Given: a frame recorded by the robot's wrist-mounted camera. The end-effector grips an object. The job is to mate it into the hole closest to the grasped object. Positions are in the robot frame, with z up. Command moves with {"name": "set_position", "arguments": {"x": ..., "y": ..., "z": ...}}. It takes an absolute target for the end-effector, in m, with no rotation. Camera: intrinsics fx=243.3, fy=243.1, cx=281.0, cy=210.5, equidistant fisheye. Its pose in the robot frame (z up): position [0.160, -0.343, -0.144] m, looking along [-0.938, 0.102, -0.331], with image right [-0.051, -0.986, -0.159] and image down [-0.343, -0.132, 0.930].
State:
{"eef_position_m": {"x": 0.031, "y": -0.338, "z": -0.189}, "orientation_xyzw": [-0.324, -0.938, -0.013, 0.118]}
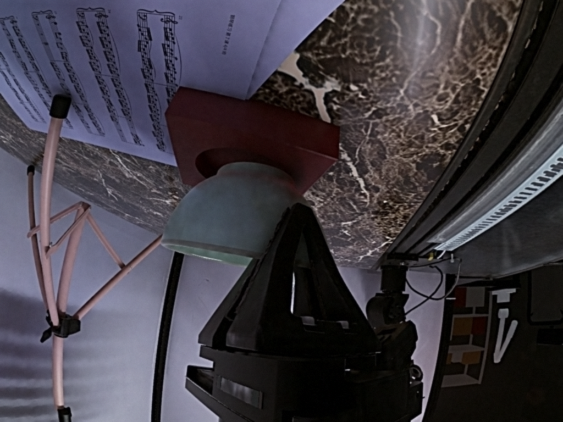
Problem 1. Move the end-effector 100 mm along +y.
{"name": "set_position", "arguments": {"x": 0.031, "y": -0.238, "z": -0.189}}
